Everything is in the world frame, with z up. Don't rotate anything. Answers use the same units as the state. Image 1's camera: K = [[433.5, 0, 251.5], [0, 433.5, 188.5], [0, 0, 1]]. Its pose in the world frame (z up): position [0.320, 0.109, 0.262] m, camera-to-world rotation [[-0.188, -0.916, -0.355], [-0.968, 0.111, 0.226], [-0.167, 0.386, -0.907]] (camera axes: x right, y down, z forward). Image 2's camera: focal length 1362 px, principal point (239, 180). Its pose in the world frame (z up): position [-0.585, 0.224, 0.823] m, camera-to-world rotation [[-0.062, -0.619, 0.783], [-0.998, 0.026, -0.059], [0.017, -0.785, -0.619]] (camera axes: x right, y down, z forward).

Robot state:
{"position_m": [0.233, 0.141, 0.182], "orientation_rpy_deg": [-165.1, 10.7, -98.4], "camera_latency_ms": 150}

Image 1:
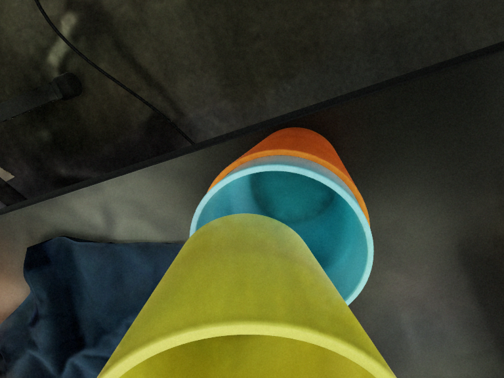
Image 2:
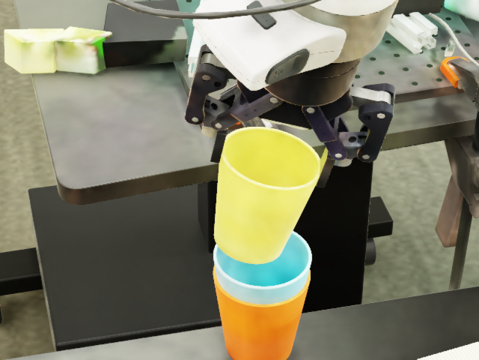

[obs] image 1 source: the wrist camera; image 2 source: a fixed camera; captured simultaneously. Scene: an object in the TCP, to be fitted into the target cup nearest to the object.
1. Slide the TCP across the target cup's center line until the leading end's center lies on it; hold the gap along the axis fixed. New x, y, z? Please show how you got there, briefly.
Now at [0.233, 0.141, 0.182]
Move by [0.001, -0.012, 0.000]
x: 0.233 + 0.001 = 0.234
y: 0.141 - 0.012 = 0.129
z: 0.182 + 0.000 = 0.182
Answer: [0.234, 0.129, 0.182]
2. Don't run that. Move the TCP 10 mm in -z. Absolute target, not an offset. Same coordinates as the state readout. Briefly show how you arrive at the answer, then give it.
Now at [0.233, 0.141, 0.182]
Move by [0.000, 0.000, -0.010]
x: 0.233 + 0.000 = 0.233
y: 0.141 + 0.000 = 0.141
z: 0.182 - 0.010 = 0.172
Answer: [0.233, 0.141, 0.172]
